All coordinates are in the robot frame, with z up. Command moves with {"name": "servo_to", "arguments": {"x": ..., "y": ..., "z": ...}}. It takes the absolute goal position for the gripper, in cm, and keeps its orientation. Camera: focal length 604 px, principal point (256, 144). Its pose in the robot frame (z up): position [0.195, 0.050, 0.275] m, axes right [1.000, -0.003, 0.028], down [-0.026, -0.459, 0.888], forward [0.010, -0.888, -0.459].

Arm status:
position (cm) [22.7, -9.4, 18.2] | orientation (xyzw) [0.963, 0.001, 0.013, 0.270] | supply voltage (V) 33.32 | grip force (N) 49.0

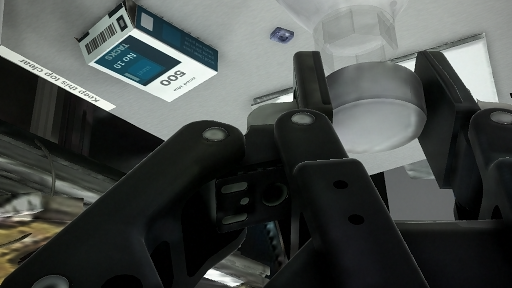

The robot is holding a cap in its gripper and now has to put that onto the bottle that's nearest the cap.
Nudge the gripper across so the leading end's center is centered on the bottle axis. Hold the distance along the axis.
{"name": "servo_to", "arguments": {"x": 22.7, "y": -10.0, "z": 18.2}}

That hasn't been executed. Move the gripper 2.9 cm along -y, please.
{"name": "servo_to", "arguments": {"x": 22.7, "y": -12.3, "z": 18.2}}
